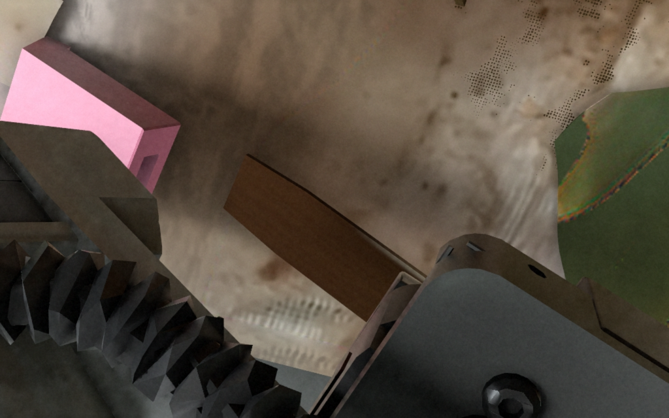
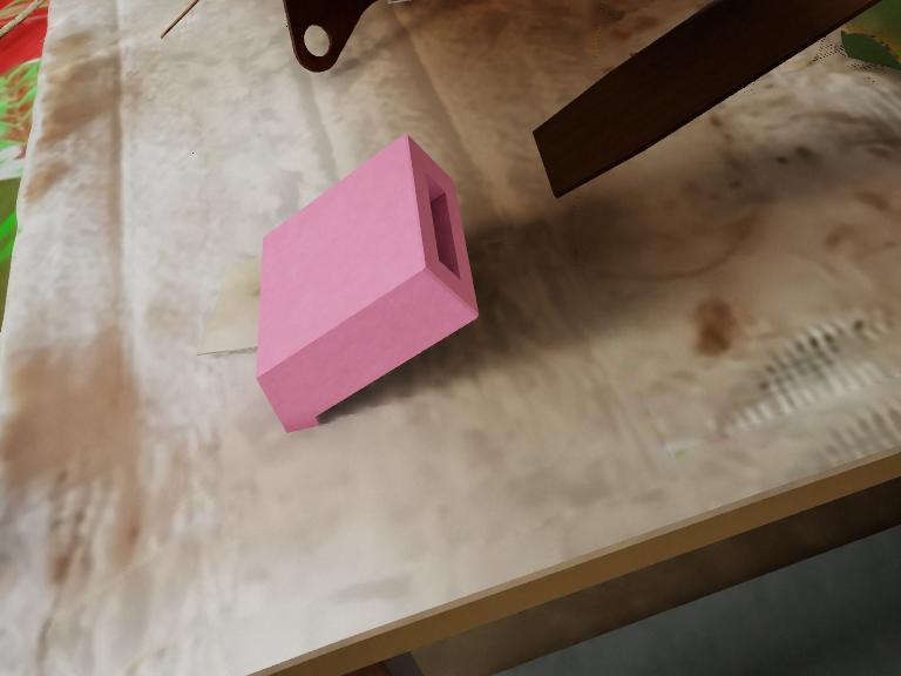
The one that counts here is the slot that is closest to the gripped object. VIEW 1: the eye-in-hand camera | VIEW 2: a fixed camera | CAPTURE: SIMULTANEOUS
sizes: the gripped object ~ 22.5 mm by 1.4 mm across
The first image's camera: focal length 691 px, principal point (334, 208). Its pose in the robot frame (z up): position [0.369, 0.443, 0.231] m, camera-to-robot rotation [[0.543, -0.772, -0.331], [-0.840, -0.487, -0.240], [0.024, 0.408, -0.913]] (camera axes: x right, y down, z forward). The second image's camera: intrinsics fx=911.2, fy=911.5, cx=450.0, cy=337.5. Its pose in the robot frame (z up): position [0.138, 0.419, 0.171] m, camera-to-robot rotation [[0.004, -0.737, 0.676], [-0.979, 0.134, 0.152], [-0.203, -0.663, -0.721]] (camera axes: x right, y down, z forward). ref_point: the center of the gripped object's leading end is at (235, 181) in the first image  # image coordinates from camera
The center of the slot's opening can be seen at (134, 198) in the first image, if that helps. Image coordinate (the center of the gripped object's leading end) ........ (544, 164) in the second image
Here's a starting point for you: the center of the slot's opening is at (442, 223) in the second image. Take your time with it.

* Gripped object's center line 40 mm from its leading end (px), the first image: (349, 265)
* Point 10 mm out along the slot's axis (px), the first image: (162, 217)
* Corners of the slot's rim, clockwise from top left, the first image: (144, 156), (159, 153), (125, 236), (109, 242)
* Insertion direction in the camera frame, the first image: [-0.82, -0.53, 0.21]
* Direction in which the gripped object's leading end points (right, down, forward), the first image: [-0.79, -0.57, 0.22]
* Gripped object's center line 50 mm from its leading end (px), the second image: (762, 20)
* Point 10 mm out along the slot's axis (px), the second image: (482, 196)
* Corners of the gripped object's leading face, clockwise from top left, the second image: (532, 131), (535, 134), (557, 199), (553, 195)
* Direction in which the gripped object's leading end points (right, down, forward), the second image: [-0.78, 0.46, 0.42]
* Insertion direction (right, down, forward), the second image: [-0.79, 0.48, 0.38]
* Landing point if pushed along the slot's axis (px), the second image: (470, 213)
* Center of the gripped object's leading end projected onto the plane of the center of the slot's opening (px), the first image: (181, 145)
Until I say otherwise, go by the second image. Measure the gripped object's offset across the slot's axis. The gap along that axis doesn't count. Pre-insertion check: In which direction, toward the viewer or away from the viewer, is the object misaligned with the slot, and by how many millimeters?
Away from the viewer, 20.0 mm
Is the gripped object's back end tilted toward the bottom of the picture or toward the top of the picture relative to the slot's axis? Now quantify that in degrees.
0°
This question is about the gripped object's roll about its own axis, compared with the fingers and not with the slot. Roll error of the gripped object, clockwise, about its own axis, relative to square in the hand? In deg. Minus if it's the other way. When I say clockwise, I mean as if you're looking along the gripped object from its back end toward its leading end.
-12
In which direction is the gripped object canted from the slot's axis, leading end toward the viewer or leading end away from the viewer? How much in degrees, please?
Away, 3°
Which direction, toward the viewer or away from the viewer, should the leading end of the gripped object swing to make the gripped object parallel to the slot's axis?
Toward
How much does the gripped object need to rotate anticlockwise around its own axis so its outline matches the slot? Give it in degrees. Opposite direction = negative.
-10
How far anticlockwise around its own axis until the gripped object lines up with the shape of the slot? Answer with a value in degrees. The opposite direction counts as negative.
-10
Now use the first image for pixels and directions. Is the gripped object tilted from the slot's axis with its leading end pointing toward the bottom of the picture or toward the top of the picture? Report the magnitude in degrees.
Up, 3°
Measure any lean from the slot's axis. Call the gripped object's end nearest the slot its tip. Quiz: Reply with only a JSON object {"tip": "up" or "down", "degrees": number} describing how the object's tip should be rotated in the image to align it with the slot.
{"tip": "down", "degrees": 3}
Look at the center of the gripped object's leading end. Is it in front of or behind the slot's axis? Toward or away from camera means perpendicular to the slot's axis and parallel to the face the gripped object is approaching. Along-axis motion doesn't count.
Behind
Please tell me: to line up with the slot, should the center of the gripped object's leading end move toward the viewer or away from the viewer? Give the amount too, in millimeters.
Toward, 4.4 mm
